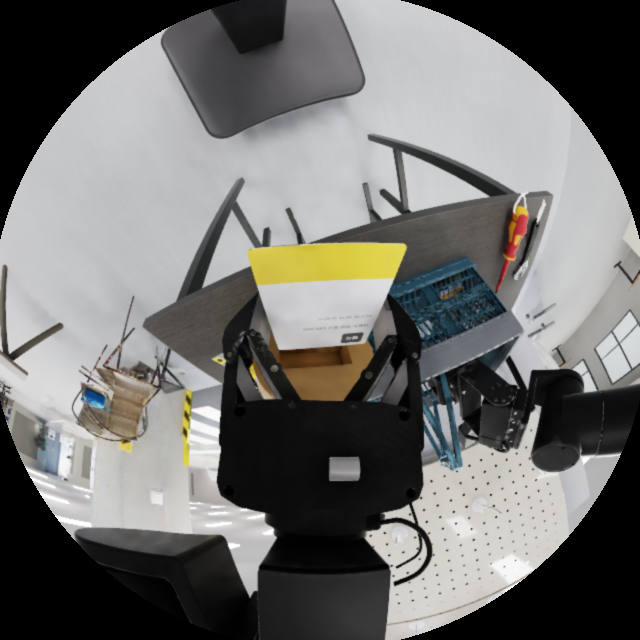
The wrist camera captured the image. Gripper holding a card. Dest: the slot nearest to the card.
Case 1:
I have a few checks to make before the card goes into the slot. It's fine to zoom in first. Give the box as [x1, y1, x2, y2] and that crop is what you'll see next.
[190, 200, 430, 440]
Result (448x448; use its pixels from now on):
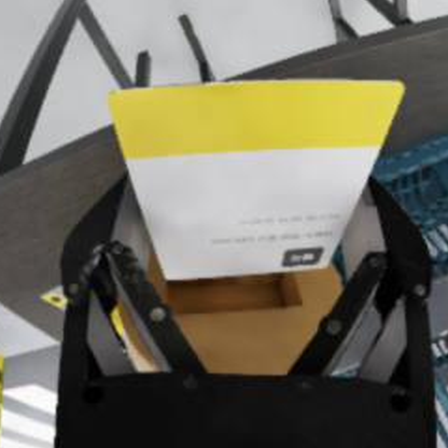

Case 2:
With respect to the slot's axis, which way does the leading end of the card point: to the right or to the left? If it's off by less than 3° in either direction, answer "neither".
right

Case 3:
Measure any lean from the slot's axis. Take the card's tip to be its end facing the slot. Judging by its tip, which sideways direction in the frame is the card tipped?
Right

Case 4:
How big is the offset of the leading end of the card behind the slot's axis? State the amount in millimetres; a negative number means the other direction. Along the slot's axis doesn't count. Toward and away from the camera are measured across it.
-4.2

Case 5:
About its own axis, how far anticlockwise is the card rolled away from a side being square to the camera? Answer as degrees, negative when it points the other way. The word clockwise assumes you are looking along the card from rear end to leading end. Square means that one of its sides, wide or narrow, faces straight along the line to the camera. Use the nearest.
+7

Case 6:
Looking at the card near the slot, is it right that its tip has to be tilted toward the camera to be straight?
Yes

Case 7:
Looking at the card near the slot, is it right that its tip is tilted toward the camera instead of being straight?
No

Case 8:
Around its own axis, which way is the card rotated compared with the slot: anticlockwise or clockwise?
clockwise
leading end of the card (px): (243, 243)
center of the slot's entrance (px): (233, 285)
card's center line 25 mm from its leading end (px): (245, 214)
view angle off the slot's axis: 33°
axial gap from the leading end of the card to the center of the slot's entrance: 41.5 mm
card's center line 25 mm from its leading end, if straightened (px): (252, 206)
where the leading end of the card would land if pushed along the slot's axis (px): (232, 292)
